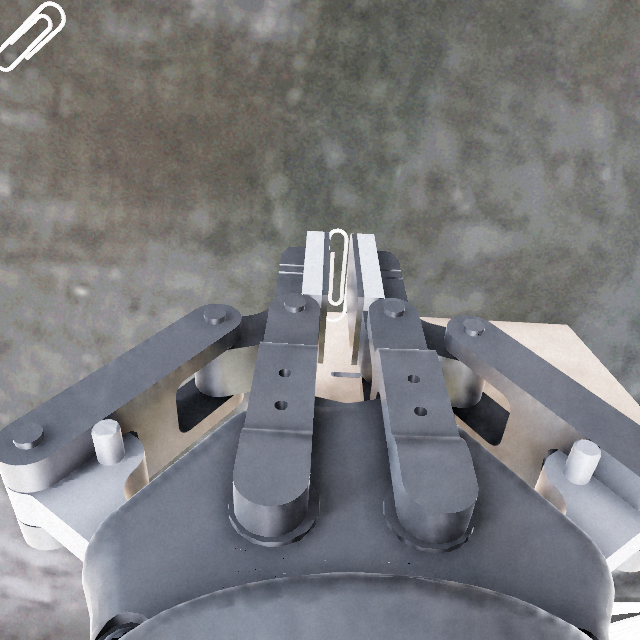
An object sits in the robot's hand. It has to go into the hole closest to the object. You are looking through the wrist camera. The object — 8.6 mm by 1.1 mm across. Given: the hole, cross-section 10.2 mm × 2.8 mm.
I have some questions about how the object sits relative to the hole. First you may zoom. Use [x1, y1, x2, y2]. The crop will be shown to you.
[240, 200, 430, 390]
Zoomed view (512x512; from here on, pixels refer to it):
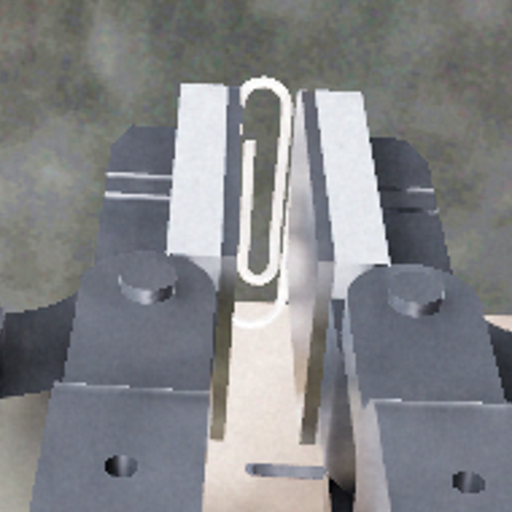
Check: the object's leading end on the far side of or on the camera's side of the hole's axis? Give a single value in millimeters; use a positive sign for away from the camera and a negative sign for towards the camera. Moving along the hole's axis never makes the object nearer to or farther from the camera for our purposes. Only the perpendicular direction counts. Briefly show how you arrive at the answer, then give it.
Leading end at (248, 328), hole at (295, 471)
Gap along the axis ≈ 13.2 mm
Pushed straight in, it lands at (240, 428)
Its miss has a component of 37.9 px away from the camera
Scale that way ≈ 4.04 px/mm
Offset = 37.9 / 4.04 = 9.4 mm
Answer: +9.4
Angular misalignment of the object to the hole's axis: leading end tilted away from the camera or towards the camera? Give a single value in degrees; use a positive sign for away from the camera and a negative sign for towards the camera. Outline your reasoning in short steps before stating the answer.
If it were straight, the object would be seen about 66° from end-on
It's seen about 77° from end-on
Its rear end leans 77 - 66 = 11° away from the camera, so its leading end points towards the camera
Answer: -11
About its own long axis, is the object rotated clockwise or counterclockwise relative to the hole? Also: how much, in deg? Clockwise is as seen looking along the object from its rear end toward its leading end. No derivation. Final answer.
counterclockwise, 2°
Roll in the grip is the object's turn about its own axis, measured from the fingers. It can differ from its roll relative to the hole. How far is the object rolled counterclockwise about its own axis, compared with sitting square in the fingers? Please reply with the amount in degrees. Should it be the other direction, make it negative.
+2
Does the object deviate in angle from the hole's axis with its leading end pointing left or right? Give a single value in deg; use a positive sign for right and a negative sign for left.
-1
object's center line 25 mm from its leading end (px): (267, 114)
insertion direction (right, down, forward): [-0.06, 0.91, 0.41]
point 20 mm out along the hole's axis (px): (310, 312)
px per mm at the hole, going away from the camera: 4.2
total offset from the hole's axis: 11.6 mm
